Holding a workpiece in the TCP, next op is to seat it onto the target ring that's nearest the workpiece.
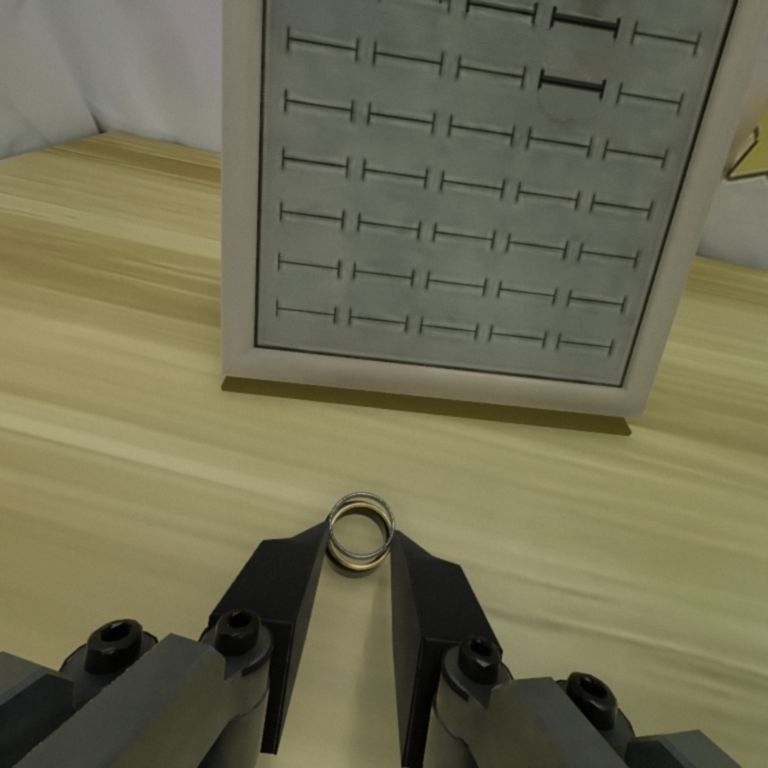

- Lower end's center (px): (361, 525)
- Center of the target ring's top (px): (361, 532)
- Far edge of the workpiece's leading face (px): (368, 495)
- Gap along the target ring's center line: 3 mm
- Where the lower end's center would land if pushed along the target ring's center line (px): (360, 529)
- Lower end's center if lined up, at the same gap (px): (362, 529)
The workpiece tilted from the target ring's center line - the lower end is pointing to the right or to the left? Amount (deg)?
0 degrees
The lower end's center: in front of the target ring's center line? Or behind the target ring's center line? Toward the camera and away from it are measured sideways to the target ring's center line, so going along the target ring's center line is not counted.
Behind
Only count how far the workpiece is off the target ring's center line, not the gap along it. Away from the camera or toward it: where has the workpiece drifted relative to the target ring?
Away from it
